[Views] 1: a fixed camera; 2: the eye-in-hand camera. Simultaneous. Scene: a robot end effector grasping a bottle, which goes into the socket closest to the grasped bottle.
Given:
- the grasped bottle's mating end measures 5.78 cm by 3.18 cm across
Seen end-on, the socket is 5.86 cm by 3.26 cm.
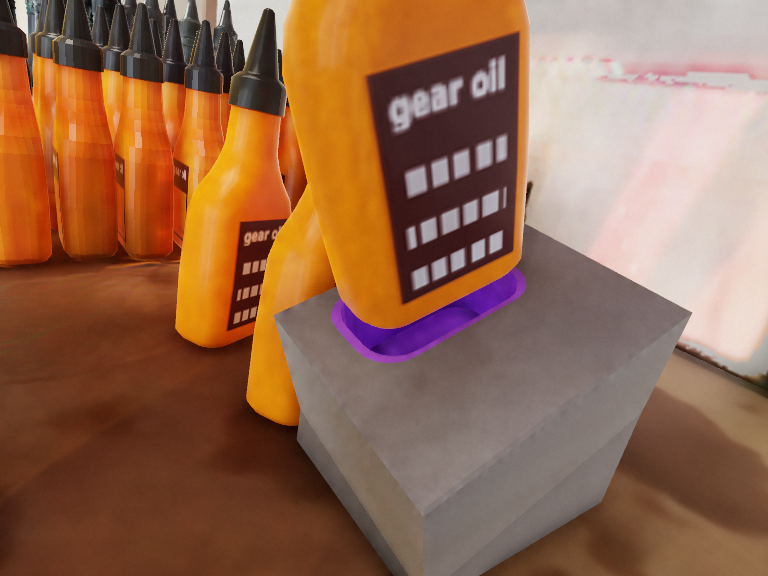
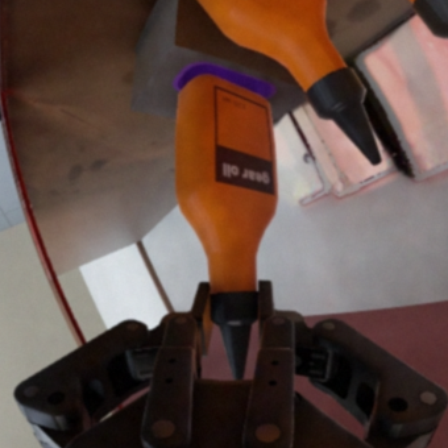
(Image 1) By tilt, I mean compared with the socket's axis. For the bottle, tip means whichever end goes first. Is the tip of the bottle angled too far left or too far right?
Too far right
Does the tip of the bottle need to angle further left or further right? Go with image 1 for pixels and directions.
Further left
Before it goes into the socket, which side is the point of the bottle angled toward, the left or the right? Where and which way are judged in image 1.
It's angled toward the right.
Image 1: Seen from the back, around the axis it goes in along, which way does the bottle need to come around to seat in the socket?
Counterclockwise
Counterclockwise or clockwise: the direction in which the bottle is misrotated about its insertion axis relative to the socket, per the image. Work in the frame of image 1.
clockwise
